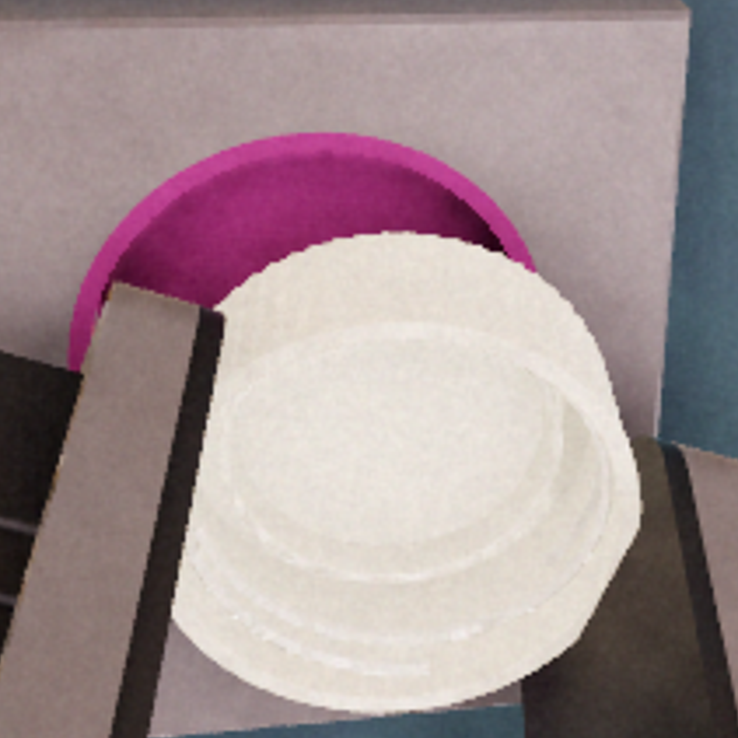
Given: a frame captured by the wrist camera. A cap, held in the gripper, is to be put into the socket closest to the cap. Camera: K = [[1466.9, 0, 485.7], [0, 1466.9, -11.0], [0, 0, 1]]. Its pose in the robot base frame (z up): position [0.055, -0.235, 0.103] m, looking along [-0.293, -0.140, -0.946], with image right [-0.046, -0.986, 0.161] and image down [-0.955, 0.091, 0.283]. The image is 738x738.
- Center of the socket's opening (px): (313, 353)
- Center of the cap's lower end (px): (391, 412)
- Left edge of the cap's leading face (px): (171, 437)
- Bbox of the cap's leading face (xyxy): [170, 225, 607, 578]
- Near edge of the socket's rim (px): (284, 154)
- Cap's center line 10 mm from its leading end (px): (395, 520)
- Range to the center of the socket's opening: 10.7 cm
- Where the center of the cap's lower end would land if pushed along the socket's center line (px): (381, 355)
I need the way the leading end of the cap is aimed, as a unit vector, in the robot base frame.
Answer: [0.10, -0.08, -0.99]
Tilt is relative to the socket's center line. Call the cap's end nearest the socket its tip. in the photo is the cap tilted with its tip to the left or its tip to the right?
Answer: right
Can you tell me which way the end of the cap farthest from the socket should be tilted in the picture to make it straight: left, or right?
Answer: Right
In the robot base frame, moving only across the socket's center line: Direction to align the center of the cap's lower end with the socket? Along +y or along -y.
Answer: +y
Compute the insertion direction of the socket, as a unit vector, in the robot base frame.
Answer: [0.00, 0.00, -1.00]
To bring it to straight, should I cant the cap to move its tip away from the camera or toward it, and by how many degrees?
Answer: Tip away from the camera, 5.8°
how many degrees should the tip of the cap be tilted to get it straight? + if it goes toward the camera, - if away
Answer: -5.8°
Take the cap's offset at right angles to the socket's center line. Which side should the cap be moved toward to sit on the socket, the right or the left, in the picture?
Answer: left
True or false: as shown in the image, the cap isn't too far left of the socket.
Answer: True
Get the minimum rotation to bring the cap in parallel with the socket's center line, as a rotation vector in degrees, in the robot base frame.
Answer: [5, 6, 0]
